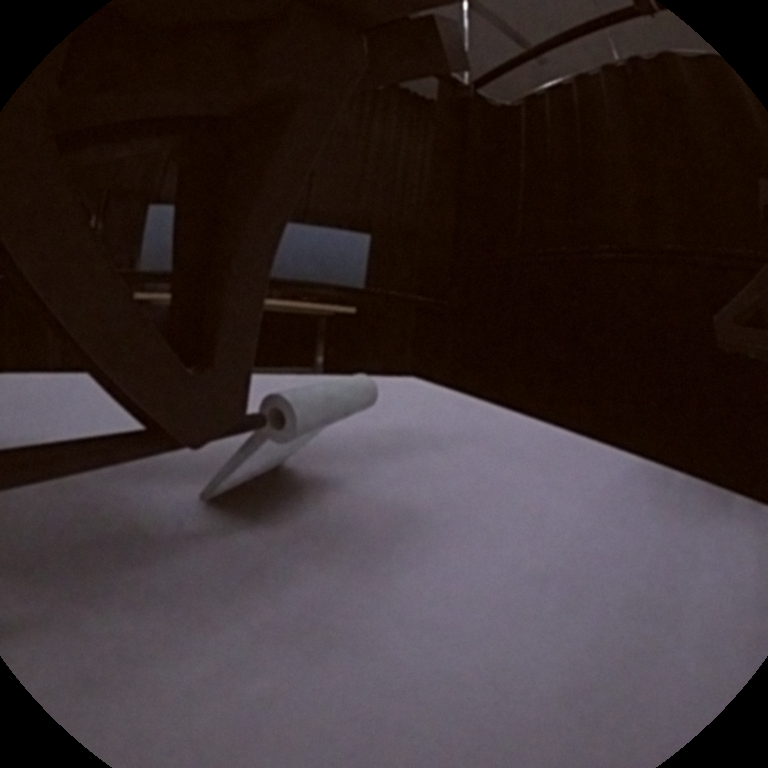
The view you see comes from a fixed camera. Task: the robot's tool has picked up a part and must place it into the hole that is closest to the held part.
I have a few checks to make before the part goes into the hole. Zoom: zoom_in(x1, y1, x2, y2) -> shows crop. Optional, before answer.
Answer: zoom_in(230, 380, 330, 480)
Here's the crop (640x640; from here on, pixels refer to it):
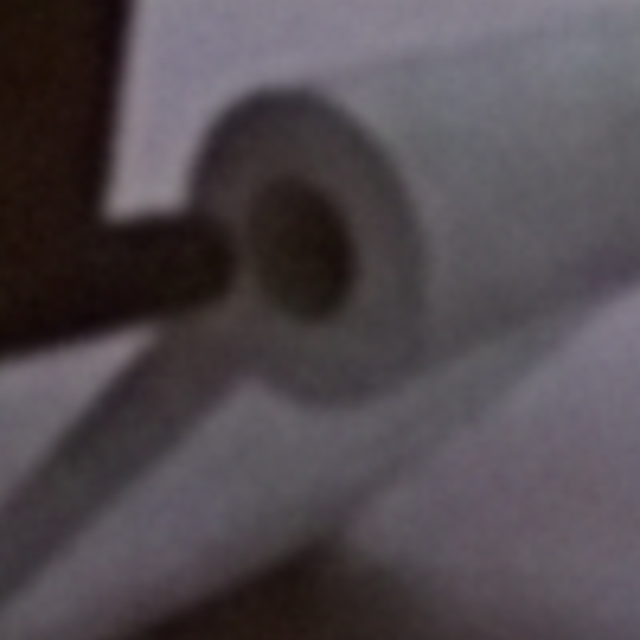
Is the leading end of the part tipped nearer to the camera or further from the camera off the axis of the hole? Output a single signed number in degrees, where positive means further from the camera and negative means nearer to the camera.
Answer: -4
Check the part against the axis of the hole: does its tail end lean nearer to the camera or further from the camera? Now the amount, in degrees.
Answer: further, 4°
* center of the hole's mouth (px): x=299, y=251
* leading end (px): x=226, y=253
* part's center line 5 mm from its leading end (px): x=124, y=274
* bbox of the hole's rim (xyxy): [244, 176, 357, 324]
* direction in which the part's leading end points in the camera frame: [0.48, -0.07, 0.87]
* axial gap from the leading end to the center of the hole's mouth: 4.0 mm
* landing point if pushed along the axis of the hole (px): x=295, y=232
